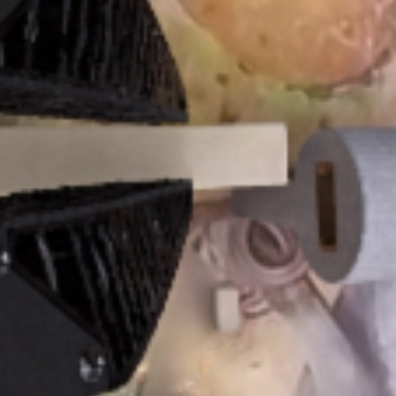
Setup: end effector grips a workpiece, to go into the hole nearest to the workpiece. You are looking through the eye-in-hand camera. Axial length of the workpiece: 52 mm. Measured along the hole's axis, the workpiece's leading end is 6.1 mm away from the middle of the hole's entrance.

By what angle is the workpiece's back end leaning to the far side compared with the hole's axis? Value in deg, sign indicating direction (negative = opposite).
+17.3

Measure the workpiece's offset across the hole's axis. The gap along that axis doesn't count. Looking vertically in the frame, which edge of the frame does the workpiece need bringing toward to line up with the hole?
The bottom edge

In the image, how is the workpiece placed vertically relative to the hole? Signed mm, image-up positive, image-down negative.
+10 mm

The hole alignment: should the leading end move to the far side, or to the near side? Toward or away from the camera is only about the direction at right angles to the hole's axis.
Near side

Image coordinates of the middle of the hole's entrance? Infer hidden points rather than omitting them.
[326, 206]

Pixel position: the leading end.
[287, 153]

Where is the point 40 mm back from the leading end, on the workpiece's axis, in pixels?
[49, 158]

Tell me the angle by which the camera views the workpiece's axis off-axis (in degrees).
82.4°

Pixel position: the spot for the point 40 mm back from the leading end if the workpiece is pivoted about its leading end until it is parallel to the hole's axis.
[56, 156]

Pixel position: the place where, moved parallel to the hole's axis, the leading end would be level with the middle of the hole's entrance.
[317, 153]

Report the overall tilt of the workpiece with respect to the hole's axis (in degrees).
17.3°
